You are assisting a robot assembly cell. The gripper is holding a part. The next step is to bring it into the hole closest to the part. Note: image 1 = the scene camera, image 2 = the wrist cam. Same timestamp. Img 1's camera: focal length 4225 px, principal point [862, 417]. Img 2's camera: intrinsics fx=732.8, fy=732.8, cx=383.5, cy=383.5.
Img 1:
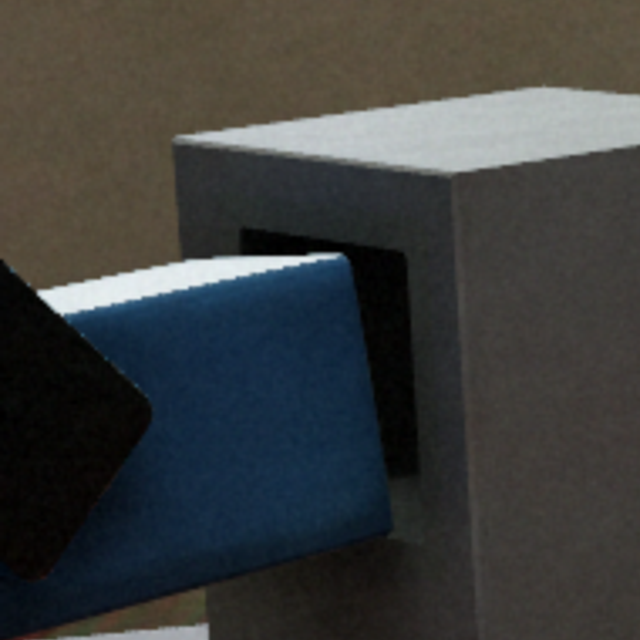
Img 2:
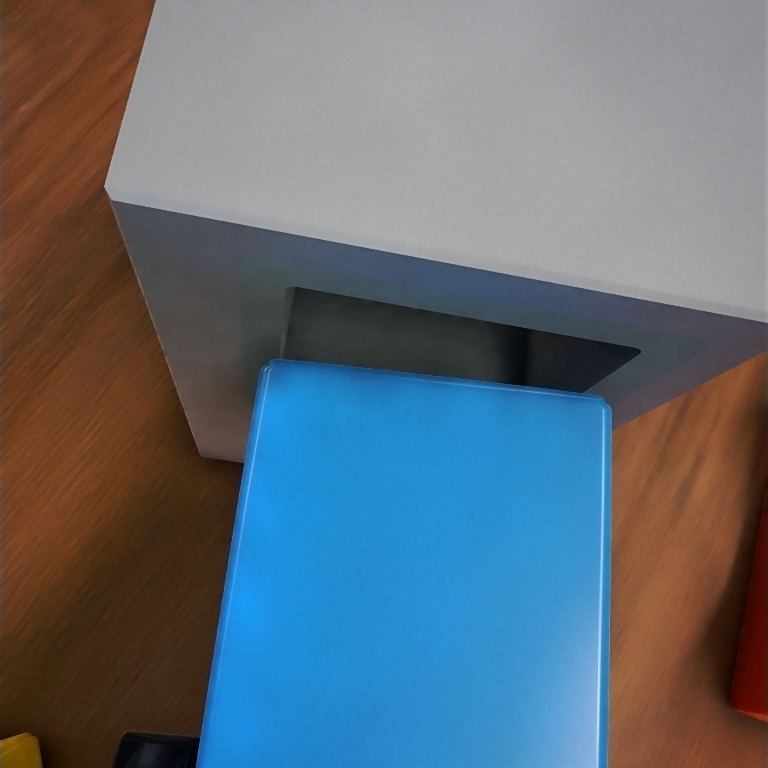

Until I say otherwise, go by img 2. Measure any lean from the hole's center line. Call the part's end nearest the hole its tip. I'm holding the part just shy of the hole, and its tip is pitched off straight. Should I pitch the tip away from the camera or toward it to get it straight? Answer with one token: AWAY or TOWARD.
AWAY
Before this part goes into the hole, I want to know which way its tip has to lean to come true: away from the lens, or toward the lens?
Away from the lens
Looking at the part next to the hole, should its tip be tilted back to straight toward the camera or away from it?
Its tip should be tilted back away from the camera.
